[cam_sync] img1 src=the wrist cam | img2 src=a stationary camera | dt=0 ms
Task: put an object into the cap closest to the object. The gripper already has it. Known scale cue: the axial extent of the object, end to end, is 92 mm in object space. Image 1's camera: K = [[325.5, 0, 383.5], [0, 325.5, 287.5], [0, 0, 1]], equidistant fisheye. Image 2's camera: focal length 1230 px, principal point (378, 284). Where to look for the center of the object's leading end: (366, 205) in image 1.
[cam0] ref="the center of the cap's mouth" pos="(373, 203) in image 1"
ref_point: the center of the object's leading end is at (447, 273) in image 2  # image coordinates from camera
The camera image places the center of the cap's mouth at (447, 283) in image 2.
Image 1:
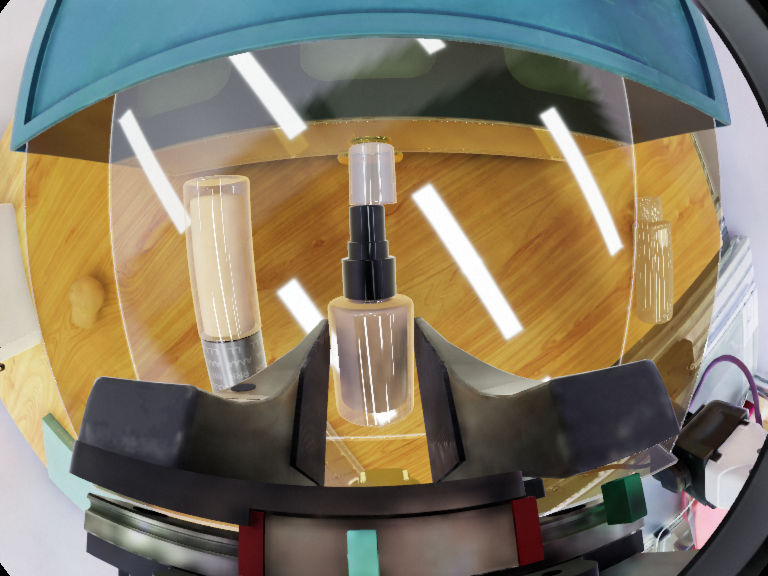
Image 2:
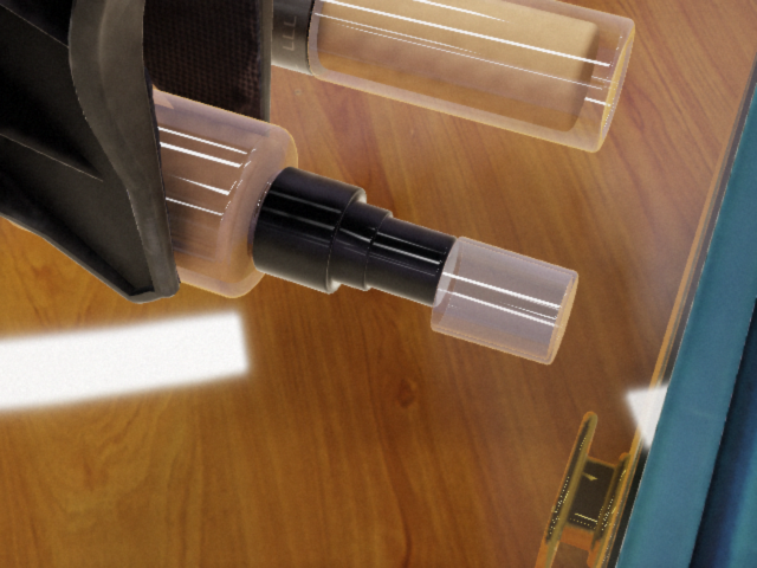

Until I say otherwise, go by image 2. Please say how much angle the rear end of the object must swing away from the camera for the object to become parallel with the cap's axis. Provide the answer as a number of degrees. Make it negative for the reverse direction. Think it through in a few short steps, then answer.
Leading end at (447, 273)
50 mm back along its center line: (220, 201)
If it were straight, that would be at (220, 204)
The difference has a component of 1.1 px towards the camera
At about 1.74 px/mm, that's 1.1 / 1.74 = 0.6 mm
Its rear end leans asin(0.6 / 50) = 1° that way, so its leading end points away from the camera
Final answer: 1
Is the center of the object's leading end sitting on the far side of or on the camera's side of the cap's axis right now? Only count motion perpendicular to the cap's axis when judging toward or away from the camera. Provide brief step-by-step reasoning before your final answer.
Image 2: leading end at (447, 273), cap at (447, 283)
Image 1: leading end at (366, 205), cap at (373, 203)
Let g be the gap along the axis, d the offset away from image 2's camera, and s the offset downward in image 2
s ≈ -2.0 mm
In image 2 it looks 0.5 mm out along the axis: 0.99 g - 0.17 d = 0.5
In image 1 it looks -2.7 mm across the axis (right is positive): -0.62 d + 0.78 s = -2.7
Solving: g = 0.8 mm, d = 1.8 mm
Final answer: far side
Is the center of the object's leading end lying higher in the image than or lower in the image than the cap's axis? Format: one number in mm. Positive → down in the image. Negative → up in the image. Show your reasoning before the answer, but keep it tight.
Leading end at (447, 273), cap at (447, 283)
Gap along the axis ≈ 0.9 mm
Pushed straight in, it lands at (452, 274)
Its miss has a component of 10.0 px up in the image
Scale that way ≈ 5.06 px/mm
Offset = 10.0 / 5.06 = 2.0 mm
Final answer: -2.0
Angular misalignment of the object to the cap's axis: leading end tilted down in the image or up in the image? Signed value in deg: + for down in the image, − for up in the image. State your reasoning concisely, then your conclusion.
Leading end at (447, 273)
50 mm back along its center line: (220, 201)
If it were straight, that would be at (220, 204)
The difference has a component of 2.7 px up in the image
At about 4.82 px/mm, that's 2.7 / 4.82 = 0.6 mm
Its rear end leans asin(0.6 / 50) = 1° that way, so its leading end points down in the image
Final answer: 1
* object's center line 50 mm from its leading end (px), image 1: (371, 322)
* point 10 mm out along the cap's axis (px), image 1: (373, 227)
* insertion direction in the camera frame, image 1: [-0.03, -0.98, -0.20]
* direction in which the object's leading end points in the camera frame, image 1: [-0.03, -0.98, -0.18]
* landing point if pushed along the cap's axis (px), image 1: (366, 203)
